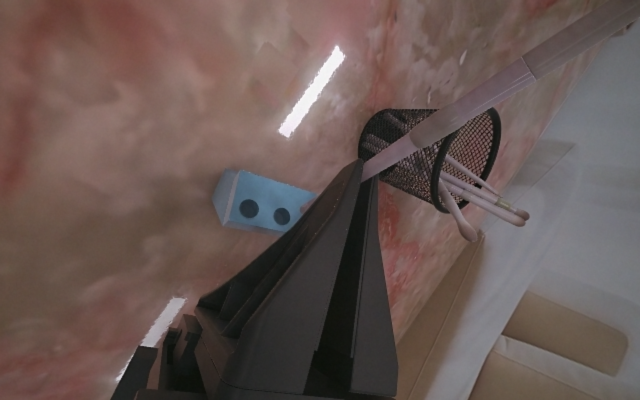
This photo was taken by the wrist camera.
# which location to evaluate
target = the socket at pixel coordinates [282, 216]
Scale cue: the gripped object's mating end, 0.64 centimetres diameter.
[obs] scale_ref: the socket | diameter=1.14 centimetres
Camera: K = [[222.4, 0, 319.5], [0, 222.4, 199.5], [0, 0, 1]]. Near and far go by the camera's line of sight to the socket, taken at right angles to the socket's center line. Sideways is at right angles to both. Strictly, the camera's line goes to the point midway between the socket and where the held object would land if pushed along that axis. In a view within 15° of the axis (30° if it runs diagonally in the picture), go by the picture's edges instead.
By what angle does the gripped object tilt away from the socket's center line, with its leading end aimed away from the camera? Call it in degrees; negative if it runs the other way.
-4.8

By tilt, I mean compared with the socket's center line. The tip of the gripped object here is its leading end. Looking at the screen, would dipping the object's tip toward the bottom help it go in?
No

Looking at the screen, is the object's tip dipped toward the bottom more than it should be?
Yes

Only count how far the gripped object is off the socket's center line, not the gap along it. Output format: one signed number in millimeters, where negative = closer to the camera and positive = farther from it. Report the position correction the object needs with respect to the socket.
-7.4

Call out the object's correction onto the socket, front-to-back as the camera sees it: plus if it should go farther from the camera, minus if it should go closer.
-7.4 mm

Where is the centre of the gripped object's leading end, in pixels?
[302, 211]

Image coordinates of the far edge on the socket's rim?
[289, 213]

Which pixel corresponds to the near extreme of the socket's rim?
[274, 220]

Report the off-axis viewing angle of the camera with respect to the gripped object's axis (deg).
36.1

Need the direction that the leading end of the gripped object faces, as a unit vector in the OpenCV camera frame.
[-0.56, 0.35, 0.75]

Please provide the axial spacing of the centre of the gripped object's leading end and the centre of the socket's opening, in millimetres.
12.9

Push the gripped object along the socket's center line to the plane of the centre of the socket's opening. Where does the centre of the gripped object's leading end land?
[293, 215]

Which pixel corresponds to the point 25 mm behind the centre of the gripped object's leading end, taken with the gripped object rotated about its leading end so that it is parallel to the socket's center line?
[324, 201]
